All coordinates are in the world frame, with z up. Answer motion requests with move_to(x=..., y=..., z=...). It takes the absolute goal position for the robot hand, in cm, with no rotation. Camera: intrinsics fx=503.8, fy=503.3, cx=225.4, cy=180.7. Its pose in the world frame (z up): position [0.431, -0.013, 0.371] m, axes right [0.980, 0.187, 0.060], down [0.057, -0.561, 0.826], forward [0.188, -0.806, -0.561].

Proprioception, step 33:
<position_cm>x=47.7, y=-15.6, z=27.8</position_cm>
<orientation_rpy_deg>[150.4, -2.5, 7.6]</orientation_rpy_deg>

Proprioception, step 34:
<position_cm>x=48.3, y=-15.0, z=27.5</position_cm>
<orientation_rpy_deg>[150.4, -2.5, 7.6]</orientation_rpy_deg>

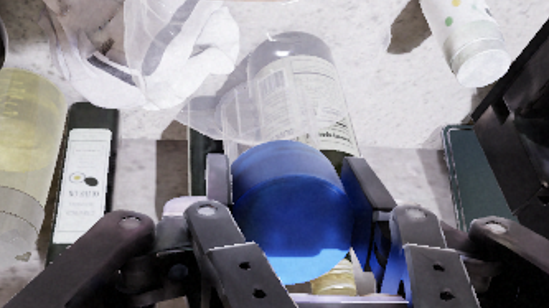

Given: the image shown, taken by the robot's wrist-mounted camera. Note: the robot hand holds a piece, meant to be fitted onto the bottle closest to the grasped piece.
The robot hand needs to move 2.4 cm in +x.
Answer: move_to(x=50.7, y=-15.0, z=27.5)
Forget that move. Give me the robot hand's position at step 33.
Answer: x=47.7, y=-15.6, z=27.8
